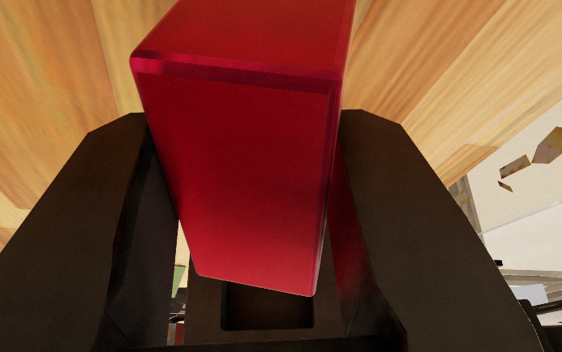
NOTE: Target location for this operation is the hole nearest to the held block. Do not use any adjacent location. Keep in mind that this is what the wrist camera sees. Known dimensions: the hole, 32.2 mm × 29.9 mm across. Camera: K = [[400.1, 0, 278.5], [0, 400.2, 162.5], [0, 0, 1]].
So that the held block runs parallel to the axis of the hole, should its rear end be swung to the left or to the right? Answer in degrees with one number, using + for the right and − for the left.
0
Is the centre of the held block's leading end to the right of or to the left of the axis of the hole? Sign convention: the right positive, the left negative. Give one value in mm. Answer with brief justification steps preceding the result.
Leading end at (268, 233), hole at (266, 277)
Gap along the axis ≈ 34.1 mm
Pushed straight in, it lands at (272, 265)
Its miss has a component of 5.4 px to the right
Scale that way ≈ 2.99 px/mm
Offset = 5.4 / 2.99 = 1.8 mm
Answer: 1.8
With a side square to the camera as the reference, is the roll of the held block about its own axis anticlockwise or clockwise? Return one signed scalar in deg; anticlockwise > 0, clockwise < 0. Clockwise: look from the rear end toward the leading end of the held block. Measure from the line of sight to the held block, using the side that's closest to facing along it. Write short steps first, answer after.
Across its leading end, its midline runs from (215, 224) to (323, 243)
Square to the camera, that would run from (212, 237) to (323, 230)
So it's rolled about 15° clockwise
Answer: -15
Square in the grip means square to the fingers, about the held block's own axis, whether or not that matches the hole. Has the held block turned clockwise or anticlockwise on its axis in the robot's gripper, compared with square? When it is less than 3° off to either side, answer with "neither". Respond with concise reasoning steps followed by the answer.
Across its leading end, its midline runs from (215, 224) to (323, 243)
Square in the fingers, that would run from (212, 236) to (323, 231)
So it's rolled about 15° clockwise
Answer: Clockwise
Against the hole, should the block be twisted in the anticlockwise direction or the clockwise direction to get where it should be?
anticlockwise
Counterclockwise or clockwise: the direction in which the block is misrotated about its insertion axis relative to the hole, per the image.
clockwise
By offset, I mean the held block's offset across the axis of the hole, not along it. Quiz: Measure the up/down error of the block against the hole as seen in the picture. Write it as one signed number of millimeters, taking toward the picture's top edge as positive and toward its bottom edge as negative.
+4.0 mm
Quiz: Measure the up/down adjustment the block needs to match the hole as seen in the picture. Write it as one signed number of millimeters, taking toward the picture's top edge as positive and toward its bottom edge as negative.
-4.0 mm
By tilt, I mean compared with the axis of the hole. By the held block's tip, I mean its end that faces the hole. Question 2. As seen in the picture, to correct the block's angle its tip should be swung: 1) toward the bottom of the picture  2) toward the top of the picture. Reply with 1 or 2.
2
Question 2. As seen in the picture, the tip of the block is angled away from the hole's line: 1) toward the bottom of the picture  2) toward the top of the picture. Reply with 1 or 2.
1
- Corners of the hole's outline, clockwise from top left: (223, 231), (308, 229), (315, 328), (219, 331)
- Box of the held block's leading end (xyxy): [195, 181, 330, 300]
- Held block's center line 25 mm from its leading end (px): (265, 169)
